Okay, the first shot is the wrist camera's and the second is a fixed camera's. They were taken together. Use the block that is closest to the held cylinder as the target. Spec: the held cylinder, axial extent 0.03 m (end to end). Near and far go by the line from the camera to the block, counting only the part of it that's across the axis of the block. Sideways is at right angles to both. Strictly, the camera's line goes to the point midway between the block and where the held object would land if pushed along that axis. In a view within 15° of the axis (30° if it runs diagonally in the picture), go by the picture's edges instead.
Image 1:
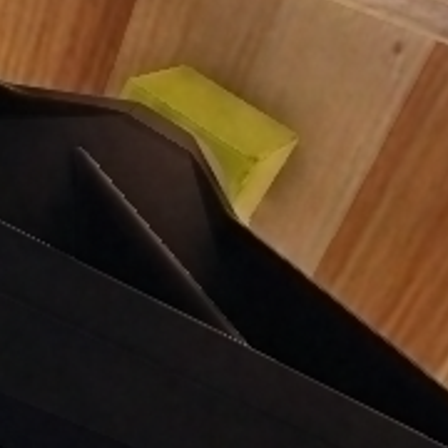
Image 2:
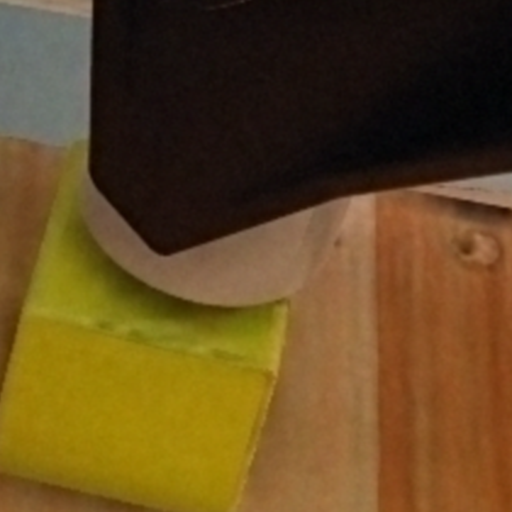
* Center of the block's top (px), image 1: [154, 184]
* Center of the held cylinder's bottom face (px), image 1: [152, 196]
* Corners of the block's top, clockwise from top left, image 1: [125, 78], [255, 158], [181, 286], [66, 207]
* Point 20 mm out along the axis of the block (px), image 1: [104, 211]
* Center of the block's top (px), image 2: [174, 248]
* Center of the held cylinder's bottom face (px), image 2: [206, 215]
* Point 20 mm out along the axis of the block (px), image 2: [211, 123]
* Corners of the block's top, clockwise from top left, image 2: [73, 132], [308, 192], [281, 369], [27, 310]
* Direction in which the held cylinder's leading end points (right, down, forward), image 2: [-0.37, 0.65, 0.66]
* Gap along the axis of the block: 5.8 mm
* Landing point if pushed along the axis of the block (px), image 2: [195, 250]
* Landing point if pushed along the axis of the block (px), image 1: [165, 188]

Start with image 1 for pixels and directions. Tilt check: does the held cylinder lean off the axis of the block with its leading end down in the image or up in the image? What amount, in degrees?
Up, 1°

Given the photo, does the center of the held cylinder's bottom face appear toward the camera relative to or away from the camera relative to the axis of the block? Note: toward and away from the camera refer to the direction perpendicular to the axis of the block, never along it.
Toward

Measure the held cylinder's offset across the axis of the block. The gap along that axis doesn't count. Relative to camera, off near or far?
Near

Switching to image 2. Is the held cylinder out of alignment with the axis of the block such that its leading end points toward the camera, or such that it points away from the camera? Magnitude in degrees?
0°
